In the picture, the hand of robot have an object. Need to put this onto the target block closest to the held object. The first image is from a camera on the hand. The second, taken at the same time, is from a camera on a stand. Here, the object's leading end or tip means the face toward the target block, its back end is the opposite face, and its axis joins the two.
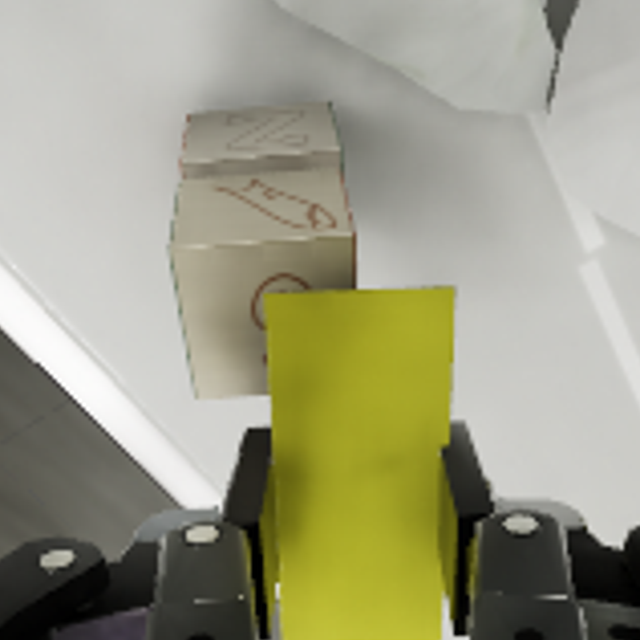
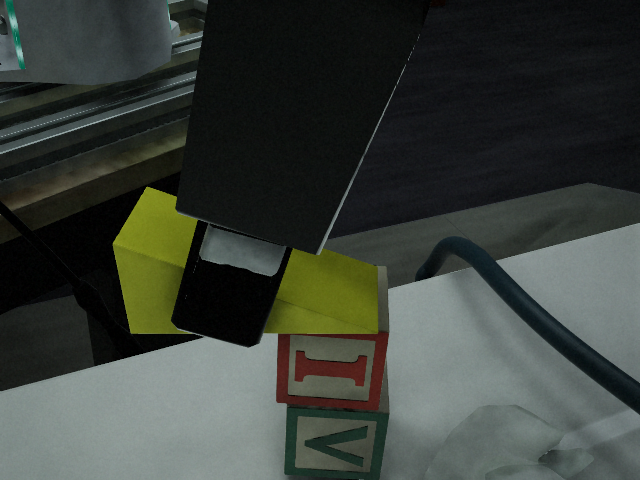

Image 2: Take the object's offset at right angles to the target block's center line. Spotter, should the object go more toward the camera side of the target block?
No
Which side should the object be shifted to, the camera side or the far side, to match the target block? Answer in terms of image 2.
The far side, 13 mm.
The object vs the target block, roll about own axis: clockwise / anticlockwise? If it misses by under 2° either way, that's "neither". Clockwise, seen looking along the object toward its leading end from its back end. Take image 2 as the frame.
neither
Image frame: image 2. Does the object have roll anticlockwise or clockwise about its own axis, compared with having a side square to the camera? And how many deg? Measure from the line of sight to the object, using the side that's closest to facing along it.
12° clockwise
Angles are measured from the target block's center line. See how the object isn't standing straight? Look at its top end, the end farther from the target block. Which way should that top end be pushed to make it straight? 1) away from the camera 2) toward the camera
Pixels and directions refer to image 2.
2
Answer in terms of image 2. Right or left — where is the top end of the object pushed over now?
It is pushed over to the left.
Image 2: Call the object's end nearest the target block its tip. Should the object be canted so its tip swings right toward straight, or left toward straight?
Left
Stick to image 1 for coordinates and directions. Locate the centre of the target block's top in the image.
[270, 323]
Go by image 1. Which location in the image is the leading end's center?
[358, 432]
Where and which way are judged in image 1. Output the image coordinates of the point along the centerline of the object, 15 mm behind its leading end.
[362, 493]
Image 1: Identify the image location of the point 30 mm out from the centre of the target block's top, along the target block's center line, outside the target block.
[275, 427]
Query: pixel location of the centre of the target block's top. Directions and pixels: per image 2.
[335, 292]
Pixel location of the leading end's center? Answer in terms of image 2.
[260, 299]
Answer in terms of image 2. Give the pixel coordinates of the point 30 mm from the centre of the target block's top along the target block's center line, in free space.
[343, 201]
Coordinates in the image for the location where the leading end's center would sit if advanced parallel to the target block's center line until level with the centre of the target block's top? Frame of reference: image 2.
[260, 319]
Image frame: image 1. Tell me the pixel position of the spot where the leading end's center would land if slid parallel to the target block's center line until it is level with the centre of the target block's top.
[355, 410]
